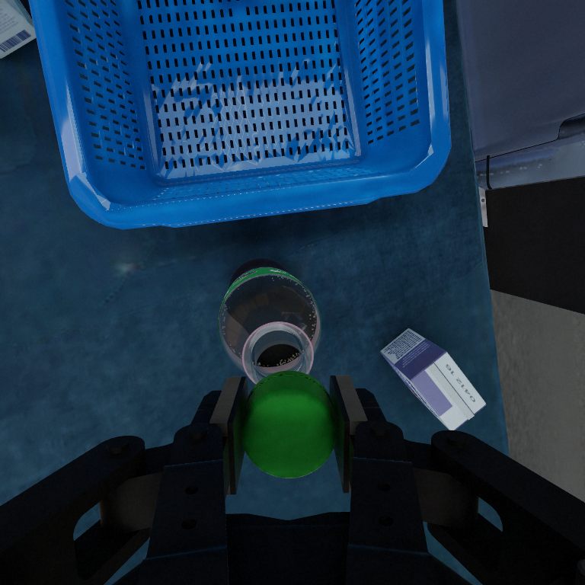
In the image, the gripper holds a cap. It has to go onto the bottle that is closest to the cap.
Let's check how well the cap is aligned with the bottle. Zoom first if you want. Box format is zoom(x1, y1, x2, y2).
zoom(190, 290, 370, 470)
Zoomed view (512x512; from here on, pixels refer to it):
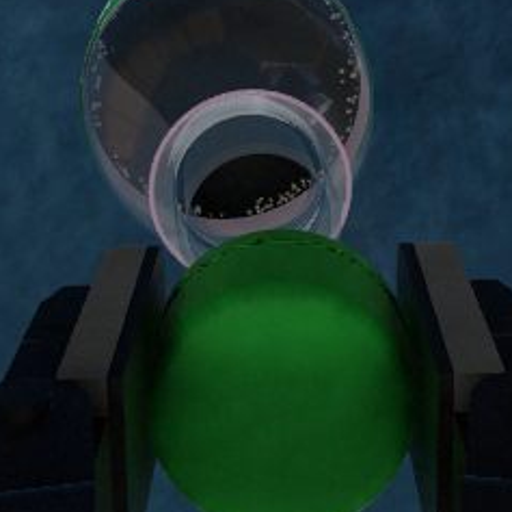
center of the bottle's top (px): (259, 224)
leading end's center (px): (281, 349)
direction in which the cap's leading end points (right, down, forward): [-0.01, -0.16, 0.99]
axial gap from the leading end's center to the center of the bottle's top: 33.9 mm
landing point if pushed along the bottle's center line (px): (259, 250)
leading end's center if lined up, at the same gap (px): (282, 317)
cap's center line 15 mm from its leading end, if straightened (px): (295, 408)
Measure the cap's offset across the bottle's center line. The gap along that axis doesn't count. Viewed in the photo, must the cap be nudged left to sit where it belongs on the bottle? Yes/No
No
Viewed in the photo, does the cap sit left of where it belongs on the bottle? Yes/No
Yes
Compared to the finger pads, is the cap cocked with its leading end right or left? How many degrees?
0 deg
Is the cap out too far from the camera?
Yes
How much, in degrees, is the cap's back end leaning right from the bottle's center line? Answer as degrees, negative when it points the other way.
-6
